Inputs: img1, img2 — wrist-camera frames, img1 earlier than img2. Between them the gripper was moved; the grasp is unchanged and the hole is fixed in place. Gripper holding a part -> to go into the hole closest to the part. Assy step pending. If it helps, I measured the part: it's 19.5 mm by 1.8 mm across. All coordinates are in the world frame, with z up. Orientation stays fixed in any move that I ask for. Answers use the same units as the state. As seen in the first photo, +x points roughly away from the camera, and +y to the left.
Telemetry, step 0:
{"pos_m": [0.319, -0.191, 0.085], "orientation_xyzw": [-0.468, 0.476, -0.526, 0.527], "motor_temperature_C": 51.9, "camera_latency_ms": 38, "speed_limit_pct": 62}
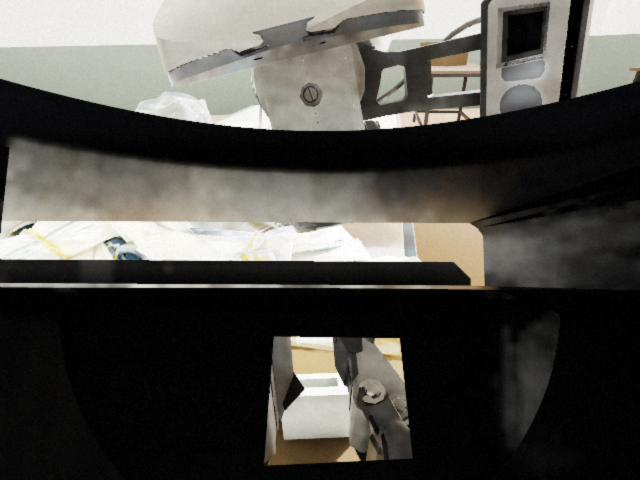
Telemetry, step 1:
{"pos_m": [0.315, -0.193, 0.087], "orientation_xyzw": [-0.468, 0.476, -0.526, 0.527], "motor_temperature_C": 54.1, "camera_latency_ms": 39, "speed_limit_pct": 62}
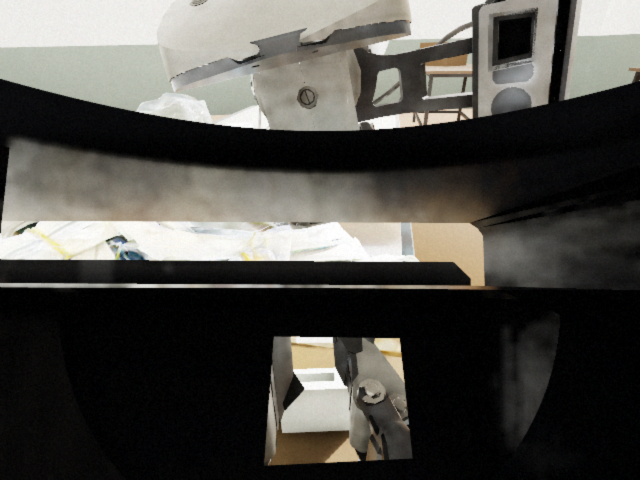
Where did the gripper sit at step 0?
[0.319, -0.191, 0.085]
